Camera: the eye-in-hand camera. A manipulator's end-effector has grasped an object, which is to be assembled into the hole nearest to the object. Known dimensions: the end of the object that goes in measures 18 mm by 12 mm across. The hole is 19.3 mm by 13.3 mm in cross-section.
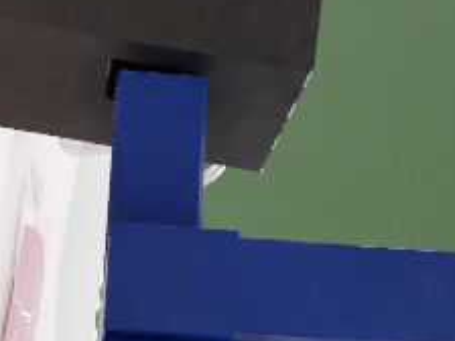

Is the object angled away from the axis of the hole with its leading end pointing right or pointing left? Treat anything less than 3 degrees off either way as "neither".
Left

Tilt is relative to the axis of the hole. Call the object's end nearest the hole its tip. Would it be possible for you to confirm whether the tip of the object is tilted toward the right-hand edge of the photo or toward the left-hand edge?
It is tilted toward the left-hand edge.

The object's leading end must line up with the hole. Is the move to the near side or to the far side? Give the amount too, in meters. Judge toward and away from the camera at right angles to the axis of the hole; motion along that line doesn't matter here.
Far side, 0.0041 m

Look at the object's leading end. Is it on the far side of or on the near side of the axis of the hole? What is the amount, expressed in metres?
Near side, 0.0041 m

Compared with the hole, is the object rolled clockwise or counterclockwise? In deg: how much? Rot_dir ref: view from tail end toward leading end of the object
Counterclockwise, 2 degrees

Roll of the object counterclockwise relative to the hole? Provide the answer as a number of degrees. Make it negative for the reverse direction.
2

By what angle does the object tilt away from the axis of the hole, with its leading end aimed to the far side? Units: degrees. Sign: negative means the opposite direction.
1
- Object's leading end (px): (159, 89)
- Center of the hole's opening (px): (151, 86)
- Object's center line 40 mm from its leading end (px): (150, 269)
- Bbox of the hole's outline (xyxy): [104, 57, 202, 113]
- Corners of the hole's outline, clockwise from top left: (109, 57), (202, 73), (190, 113), (104, 98)
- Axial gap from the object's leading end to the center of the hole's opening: 0.0035 m
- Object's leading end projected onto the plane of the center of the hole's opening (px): (162, 75)
